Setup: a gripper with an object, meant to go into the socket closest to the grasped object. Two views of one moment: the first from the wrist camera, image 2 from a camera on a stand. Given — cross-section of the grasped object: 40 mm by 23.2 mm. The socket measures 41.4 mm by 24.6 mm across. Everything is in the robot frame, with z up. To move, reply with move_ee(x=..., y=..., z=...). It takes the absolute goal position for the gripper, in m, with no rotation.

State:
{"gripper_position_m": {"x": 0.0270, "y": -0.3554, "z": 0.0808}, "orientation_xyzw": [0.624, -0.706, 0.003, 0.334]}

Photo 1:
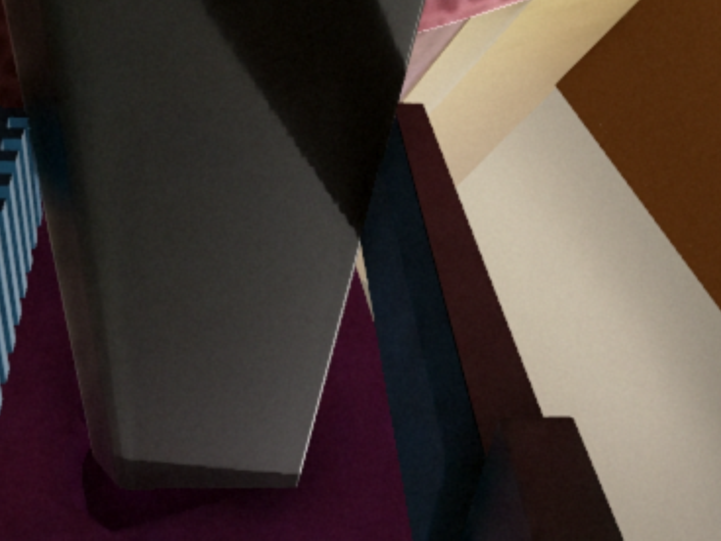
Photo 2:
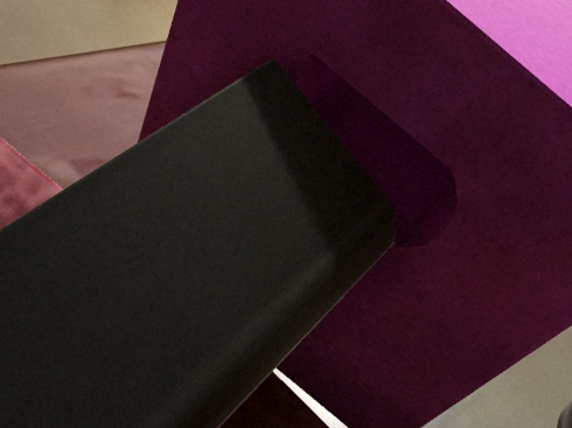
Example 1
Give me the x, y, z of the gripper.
{"x": 0.0270, "y": -0.3554, "z": 0.0808}
